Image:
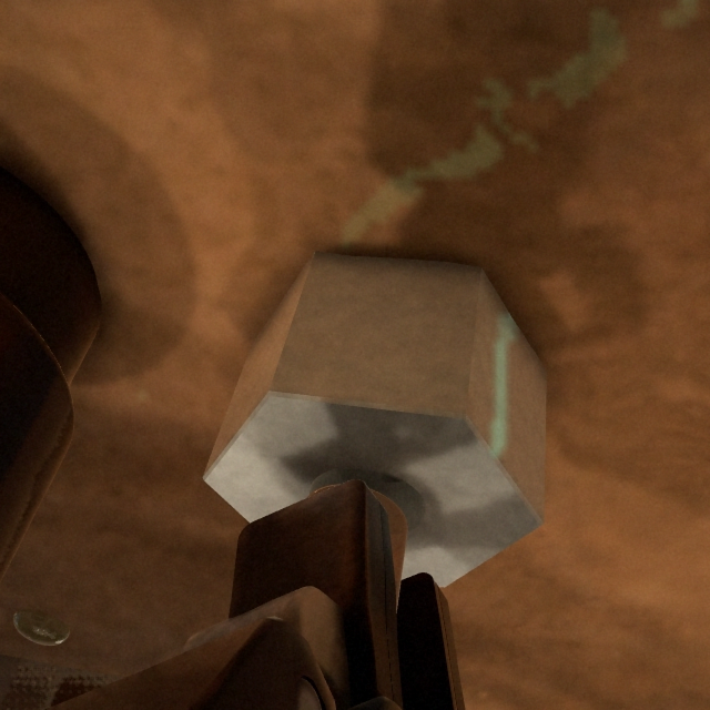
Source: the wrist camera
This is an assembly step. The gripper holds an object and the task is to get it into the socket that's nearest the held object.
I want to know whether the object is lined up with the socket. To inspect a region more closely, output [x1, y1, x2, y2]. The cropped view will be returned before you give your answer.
[240, 390, 460, 610]
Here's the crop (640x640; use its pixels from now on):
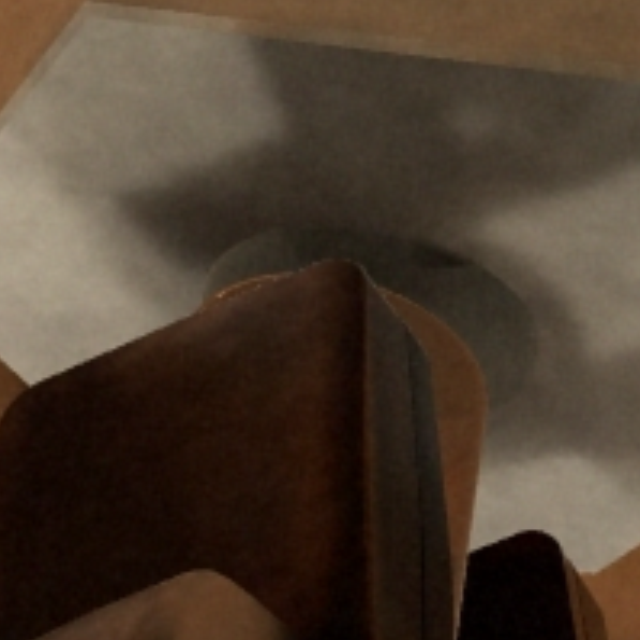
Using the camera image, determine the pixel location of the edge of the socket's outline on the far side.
[352, 417]
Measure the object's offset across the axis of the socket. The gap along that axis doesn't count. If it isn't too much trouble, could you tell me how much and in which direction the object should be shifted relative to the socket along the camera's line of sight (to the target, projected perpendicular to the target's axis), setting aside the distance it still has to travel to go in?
1.6 mm toward the camera
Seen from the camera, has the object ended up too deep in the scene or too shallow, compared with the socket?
Too deep
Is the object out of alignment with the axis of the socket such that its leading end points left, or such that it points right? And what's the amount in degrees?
Right, 1 degree
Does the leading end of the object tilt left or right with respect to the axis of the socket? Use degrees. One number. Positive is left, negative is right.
-1
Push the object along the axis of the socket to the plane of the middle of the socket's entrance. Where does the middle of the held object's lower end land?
[341, 337]
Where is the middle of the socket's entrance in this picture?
[371, 327]
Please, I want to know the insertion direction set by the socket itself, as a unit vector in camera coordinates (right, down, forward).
[0.17, -0.71, 0.68]
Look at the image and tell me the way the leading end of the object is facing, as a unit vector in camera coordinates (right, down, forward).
[0.18, -0.63, 0.75]
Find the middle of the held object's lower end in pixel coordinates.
[334, 369]
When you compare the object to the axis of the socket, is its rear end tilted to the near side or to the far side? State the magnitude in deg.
Near side, 6 degrees
